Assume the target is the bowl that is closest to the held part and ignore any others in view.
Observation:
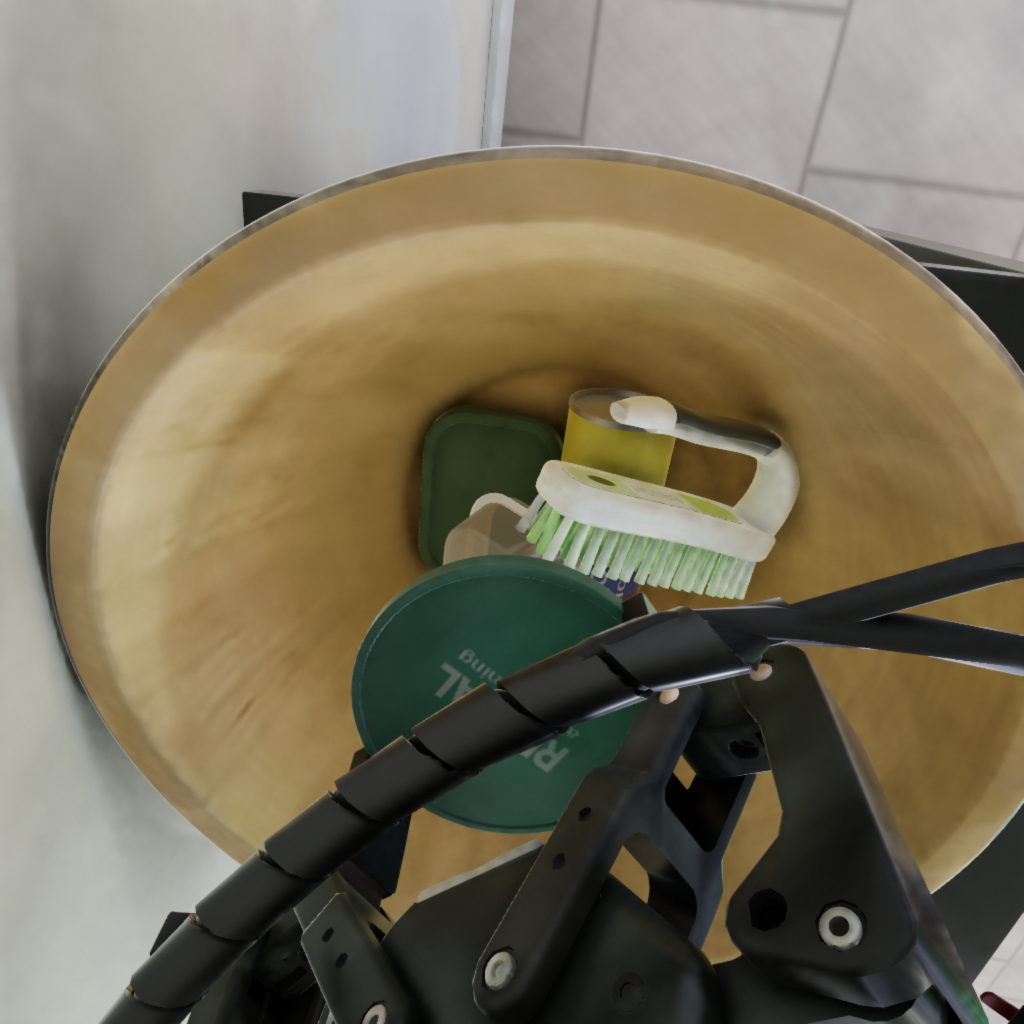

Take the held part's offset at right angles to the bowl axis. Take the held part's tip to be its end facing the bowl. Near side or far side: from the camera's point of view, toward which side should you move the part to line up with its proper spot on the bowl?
Far side

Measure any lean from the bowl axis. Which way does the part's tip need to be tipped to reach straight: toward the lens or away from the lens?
Toward the lens, by 7°.

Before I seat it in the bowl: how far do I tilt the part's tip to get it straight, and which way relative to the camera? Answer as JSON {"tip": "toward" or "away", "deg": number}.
{"tip": "toward", "deg": 7}

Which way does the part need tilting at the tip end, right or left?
Right

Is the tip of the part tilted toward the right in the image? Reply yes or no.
no

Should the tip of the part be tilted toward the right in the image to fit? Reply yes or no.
yes

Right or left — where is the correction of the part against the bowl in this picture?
Right

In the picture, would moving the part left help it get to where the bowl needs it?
No

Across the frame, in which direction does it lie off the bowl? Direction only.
left
